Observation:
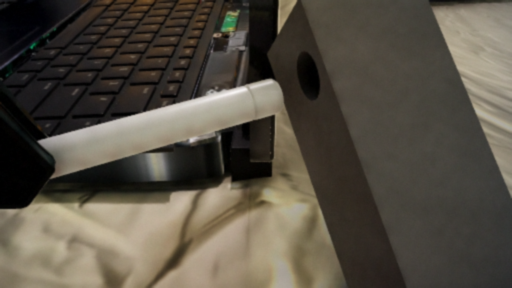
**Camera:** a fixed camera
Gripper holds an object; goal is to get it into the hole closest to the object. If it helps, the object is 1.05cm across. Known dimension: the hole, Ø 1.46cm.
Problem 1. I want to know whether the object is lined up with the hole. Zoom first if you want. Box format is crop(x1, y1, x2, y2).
crop(150, 0, 370, 220)
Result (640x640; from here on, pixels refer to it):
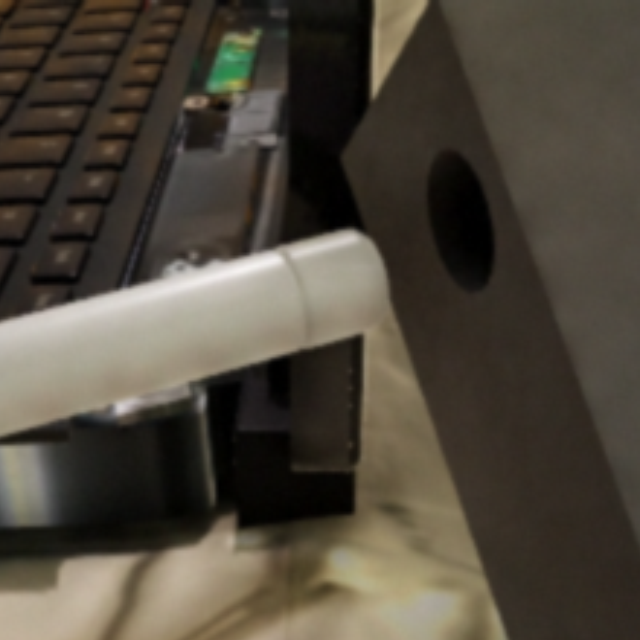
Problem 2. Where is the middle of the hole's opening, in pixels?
(459, 221)
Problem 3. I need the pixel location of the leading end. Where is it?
(373, 275)
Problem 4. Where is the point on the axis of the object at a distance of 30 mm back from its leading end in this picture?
(90, 354)
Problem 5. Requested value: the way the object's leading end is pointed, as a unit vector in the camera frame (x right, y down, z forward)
[0.92, -0.28, 0.28]
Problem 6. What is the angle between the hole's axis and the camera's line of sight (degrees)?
66°
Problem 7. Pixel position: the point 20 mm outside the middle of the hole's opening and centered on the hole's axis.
(274, 265)
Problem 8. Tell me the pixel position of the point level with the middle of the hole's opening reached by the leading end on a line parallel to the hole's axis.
(451, 256)
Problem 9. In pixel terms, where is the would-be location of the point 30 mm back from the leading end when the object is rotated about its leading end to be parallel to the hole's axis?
(87, 345)
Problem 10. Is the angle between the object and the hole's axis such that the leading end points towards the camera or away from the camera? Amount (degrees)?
0°
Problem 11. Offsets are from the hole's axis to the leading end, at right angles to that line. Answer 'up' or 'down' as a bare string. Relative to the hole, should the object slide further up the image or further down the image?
up
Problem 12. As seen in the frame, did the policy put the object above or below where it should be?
Below
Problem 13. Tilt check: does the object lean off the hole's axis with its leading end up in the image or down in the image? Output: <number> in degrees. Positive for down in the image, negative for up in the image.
-2
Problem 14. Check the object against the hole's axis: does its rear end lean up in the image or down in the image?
down
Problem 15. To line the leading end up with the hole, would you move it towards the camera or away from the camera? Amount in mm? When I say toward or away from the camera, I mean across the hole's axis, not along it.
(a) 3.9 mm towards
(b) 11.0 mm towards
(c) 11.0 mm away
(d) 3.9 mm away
a
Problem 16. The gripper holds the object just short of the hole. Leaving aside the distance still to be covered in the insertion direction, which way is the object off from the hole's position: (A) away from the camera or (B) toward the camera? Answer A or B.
A
